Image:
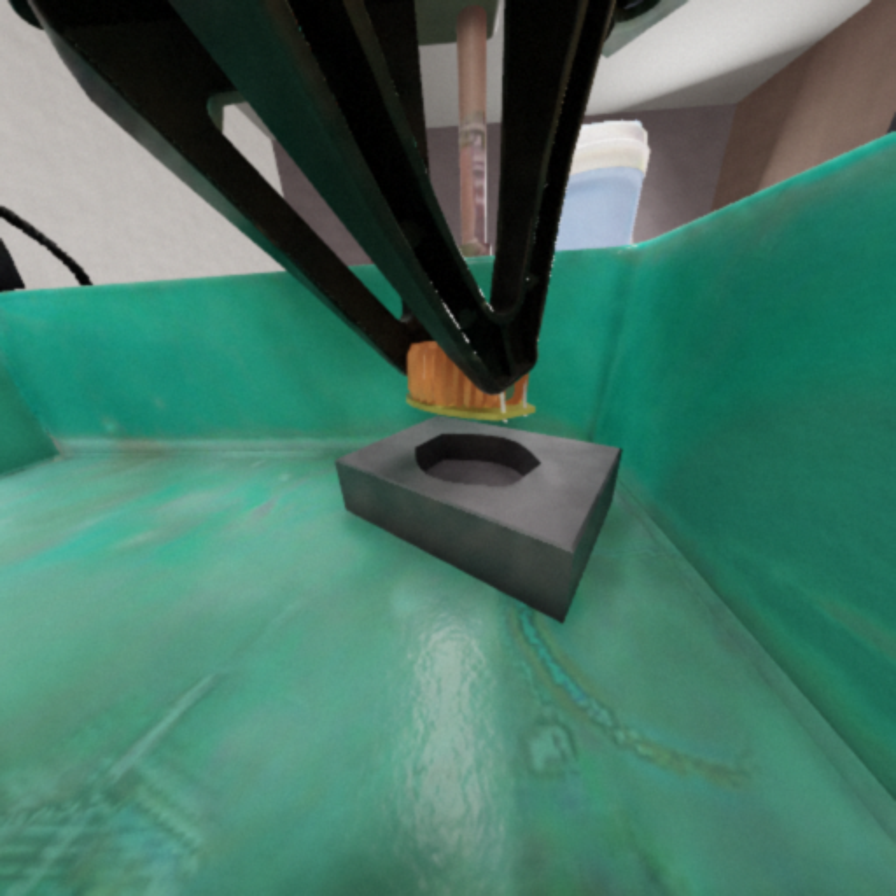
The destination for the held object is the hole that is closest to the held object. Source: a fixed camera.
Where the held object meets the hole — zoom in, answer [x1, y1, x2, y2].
[360, 290, 630, 560]
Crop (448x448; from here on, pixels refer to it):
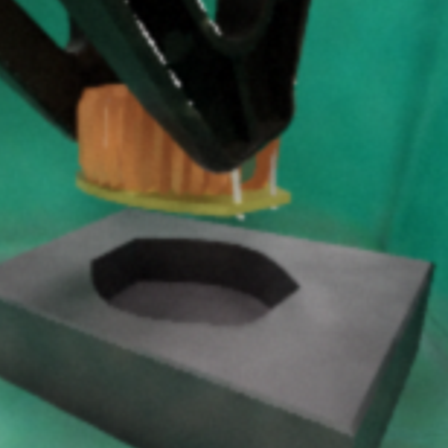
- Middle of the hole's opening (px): (187, 273)
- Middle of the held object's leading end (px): (172, 193)
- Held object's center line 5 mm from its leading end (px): (174, 161)
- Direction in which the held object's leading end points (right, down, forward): [-0.04, 0.94, 0.33]
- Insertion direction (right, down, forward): [0.05, 0.91, 0.40]
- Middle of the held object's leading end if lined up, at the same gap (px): (185, 196)
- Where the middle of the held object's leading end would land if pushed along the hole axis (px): (174, 267)

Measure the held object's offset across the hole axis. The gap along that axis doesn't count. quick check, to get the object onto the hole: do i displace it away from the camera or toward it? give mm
toward the camera, 2.4 mm

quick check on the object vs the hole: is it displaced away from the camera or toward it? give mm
away from the camera, 2.4 mm

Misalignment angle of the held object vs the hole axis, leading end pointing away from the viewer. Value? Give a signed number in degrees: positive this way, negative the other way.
-5
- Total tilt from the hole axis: 7°
